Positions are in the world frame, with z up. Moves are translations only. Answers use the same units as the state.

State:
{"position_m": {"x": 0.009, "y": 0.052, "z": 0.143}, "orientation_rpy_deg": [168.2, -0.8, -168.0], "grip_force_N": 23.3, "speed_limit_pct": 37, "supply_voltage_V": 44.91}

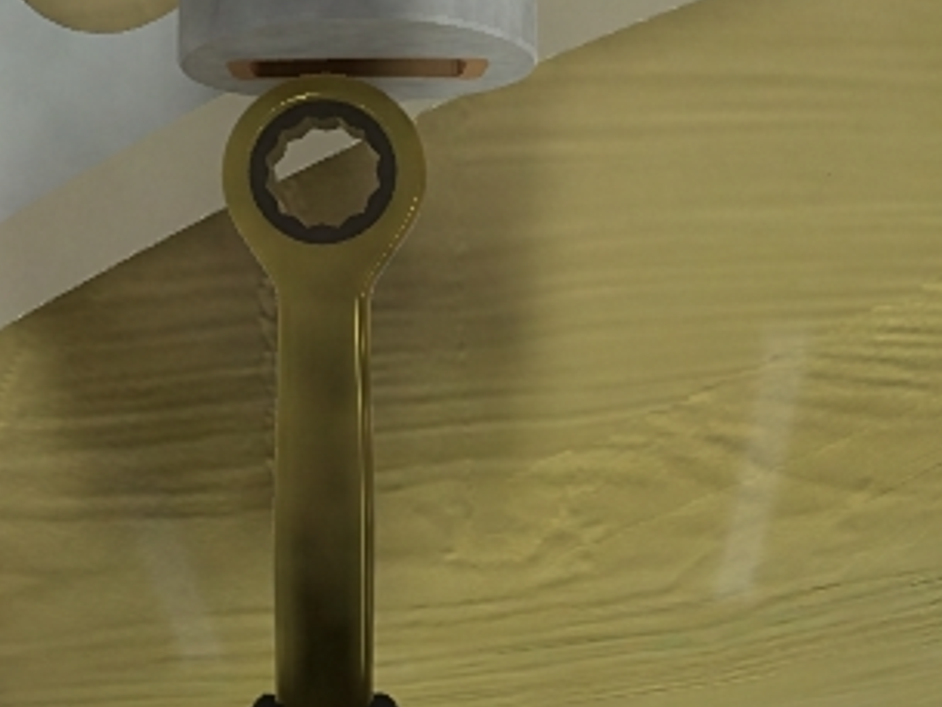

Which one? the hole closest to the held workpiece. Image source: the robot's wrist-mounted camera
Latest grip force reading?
23.3 N
